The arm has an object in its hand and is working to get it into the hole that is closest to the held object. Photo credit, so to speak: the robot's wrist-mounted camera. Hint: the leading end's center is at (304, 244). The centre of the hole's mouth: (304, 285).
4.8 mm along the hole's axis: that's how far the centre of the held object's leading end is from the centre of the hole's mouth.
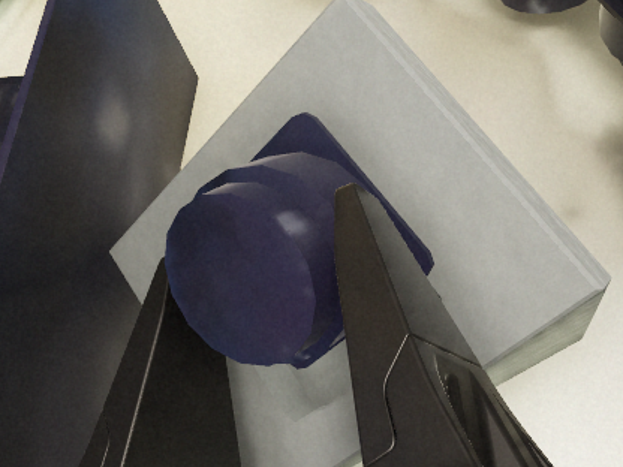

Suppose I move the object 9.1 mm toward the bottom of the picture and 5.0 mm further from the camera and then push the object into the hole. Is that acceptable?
Not yet. Swing the object's tail end 9° toward the top of the picture, pivoting on its leading end. Then make that move, and slide it straight in.
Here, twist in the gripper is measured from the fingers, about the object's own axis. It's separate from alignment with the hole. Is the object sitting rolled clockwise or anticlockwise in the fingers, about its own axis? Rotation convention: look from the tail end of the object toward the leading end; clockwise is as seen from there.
anticlockwise
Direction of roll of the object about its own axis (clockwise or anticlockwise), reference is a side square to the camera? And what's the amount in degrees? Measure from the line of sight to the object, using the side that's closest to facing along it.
anticlockwise, 12°
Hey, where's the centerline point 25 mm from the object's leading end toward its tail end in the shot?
(246, 274)
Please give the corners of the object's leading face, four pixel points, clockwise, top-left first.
(306, 105), (441, 264), (301, 371), (190, 227)
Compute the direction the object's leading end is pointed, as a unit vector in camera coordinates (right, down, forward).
[0.49, -0.20, 0.85]
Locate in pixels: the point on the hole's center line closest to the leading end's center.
(294, 288)
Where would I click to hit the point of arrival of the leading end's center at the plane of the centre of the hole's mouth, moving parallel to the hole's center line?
(314, 242)
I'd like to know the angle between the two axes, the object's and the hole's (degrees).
9°
